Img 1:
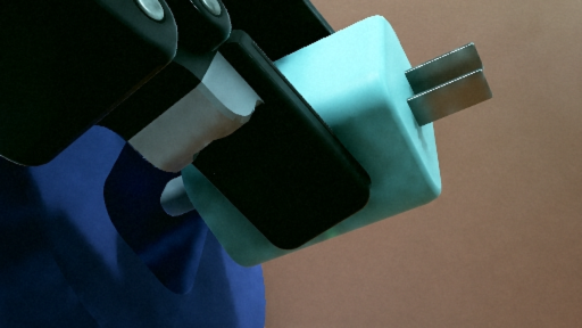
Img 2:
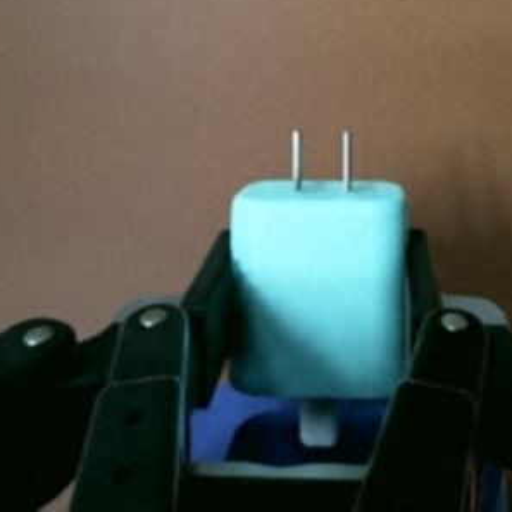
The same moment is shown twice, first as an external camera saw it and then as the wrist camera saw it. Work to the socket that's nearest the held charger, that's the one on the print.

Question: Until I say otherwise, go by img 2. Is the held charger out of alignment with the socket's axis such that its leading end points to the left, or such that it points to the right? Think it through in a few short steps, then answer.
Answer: Leading end at [319, 442]
50 mm back along its center line: [321, 229]
If it were straight, that would be at [307, 232]
The difference has a component of 15.2 px to the right
At about 4.04 px/mm, that's 15.2 / 4.04 = 3.8 mm
Its back end leans asin(3.8 / 50) = 4° that way, so its leading end points to the left
Final answer: Left

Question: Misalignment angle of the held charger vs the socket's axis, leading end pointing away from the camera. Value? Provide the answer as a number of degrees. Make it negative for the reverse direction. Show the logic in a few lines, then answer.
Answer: Leading end at [319, 442]
50 mm back along its center line: [321, 229]
If it were straight, that would be at [307, 232]
The difference has a component of 2.6 px further from the camera
At about 1.19 px/mm, that's 2.6 / 1.19 = 2.2 mm
Its back end leans asin(2.2 / 50) = 3° that way, so its leading end points nearer to the camera
Final answer: -3
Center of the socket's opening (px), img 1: [164, 200]
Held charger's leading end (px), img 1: [166, 200]
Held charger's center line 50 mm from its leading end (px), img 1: [367, 117]
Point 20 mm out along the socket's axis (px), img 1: [237, 162]
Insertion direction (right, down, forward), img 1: [-0.85, 0.43, 0.29]
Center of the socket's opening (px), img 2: [318, 445]
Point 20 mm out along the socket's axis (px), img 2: [313, 360]
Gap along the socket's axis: 0.5 mm
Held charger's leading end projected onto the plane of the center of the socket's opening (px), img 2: [319, 444]
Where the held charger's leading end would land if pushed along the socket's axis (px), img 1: [165, 201]
